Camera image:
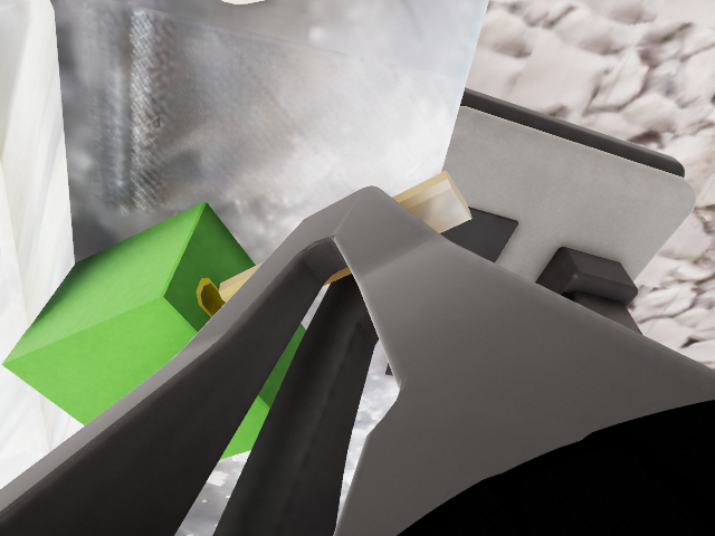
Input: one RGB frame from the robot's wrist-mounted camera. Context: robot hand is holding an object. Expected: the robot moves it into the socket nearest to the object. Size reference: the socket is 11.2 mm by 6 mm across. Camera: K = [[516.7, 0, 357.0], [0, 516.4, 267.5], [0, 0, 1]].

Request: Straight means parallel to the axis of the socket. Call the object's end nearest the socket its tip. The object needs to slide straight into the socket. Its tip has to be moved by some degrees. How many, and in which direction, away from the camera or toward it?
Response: 5 degrees, toward the camera.
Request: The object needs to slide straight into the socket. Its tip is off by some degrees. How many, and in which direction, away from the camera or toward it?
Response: 5 degrees, away from the camera.
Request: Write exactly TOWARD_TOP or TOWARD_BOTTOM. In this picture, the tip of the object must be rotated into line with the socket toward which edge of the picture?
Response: TOWARD_TOP
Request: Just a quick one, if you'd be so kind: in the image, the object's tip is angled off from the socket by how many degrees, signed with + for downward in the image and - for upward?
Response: +3°
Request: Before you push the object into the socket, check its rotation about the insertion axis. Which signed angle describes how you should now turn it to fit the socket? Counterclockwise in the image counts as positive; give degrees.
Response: -9°
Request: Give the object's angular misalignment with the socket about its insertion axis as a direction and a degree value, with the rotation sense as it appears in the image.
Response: anticlockwise 9 deg
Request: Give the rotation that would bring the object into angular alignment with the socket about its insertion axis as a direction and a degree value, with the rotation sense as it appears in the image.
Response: clockwise 9 deg
